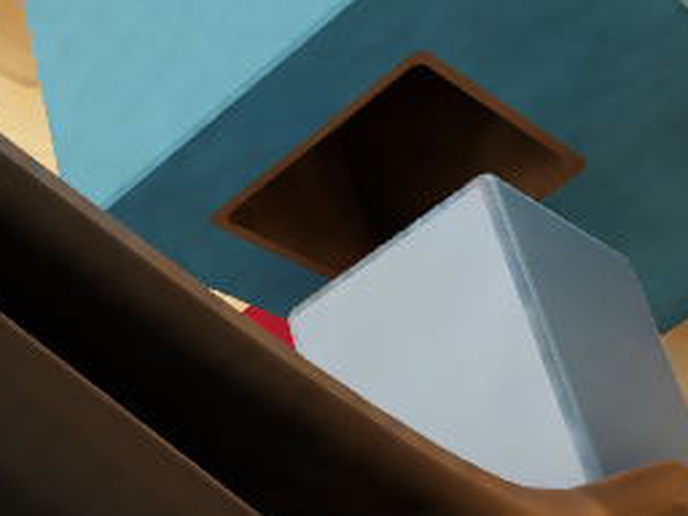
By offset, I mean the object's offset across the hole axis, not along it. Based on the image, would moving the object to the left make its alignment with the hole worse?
No
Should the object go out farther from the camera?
No
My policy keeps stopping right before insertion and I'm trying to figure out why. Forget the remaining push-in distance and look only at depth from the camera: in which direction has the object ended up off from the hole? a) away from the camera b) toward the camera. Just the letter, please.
a
